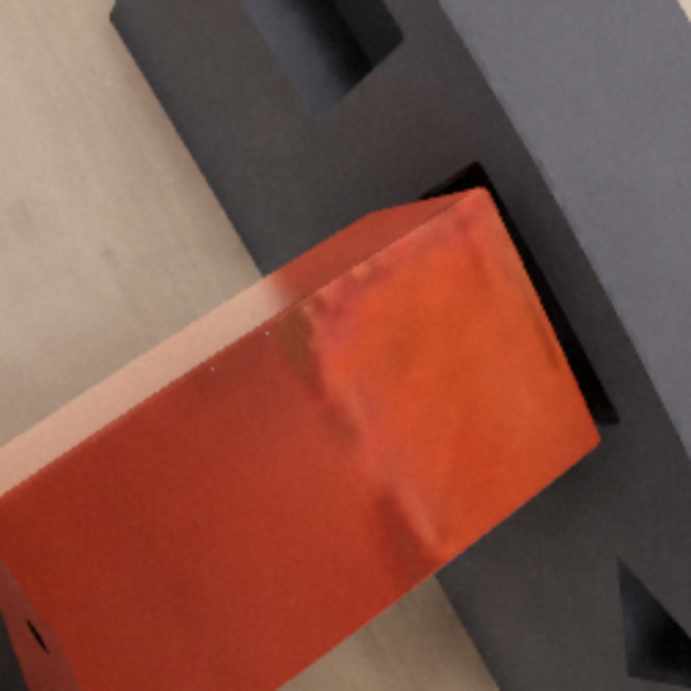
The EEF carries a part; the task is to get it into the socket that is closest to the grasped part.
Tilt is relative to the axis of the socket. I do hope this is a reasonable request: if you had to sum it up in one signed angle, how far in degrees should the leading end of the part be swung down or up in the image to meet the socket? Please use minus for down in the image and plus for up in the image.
-2°
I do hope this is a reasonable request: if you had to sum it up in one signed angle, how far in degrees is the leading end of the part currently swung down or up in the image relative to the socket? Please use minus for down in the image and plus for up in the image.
+2°
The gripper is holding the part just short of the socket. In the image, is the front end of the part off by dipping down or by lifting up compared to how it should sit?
up
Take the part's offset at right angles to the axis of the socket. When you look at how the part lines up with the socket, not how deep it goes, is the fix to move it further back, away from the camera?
Yes
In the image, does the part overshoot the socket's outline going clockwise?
Yes.
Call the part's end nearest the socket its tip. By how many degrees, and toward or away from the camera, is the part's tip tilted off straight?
3 degrees, toward the camera.
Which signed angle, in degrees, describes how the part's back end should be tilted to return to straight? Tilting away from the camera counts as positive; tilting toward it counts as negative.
-3°
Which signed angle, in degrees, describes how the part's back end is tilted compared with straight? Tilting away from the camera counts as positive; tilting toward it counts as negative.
+3°
